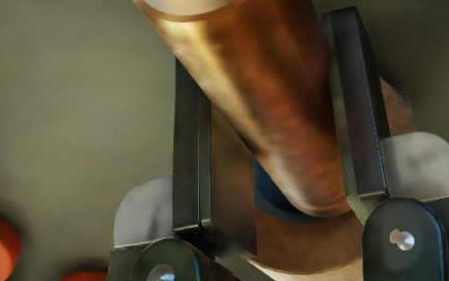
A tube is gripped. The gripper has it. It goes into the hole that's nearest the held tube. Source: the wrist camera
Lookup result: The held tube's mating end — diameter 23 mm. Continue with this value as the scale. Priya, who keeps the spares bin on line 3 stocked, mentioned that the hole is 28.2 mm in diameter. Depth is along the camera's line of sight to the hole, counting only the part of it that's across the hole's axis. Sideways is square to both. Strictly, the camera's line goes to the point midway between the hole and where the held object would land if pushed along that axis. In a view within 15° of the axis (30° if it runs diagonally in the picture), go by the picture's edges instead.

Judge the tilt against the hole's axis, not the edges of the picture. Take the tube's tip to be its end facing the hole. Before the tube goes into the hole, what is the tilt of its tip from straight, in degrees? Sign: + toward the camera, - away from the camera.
+4°

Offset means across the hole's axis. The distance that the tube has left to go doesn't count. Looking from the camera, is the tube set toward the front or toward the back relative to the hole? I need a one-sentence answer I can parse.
It is set toward the front.

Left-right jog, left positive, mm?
3 mm
